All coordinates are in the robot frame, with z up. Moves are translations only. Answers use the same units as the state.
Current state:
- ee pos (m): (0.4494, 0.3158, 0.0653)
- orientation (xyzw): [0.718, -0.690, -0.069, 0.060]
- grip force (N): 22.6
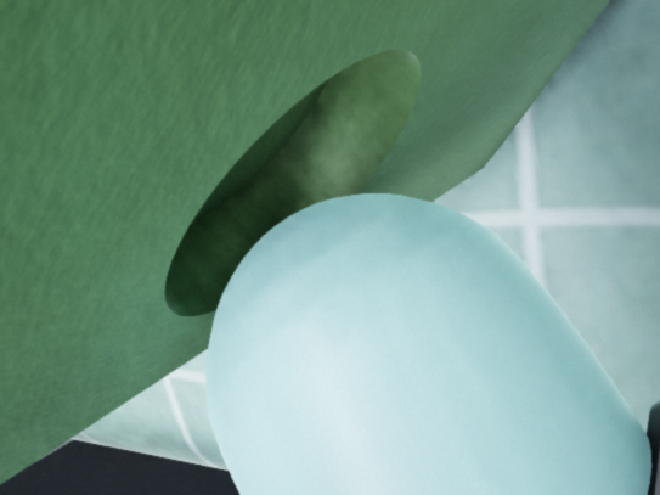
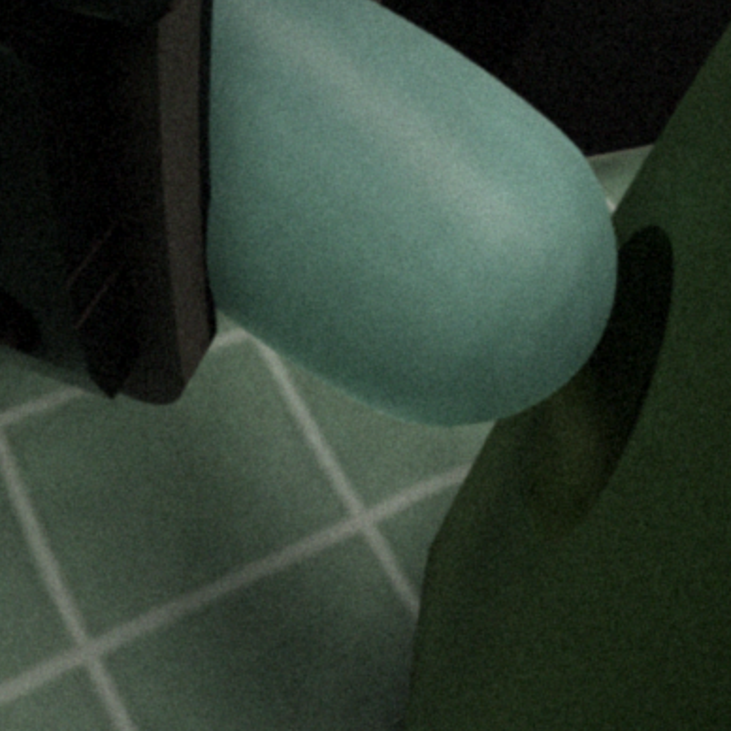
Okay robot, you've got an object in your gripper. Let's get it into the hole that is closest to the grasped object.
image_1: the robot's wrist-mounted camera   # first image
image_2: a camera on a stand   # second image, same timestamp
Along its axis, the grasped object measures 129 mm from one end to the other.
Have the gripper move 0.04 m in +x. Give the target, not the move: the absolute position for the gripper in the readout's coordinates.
(0.4894, 0.3158, 0.0653)
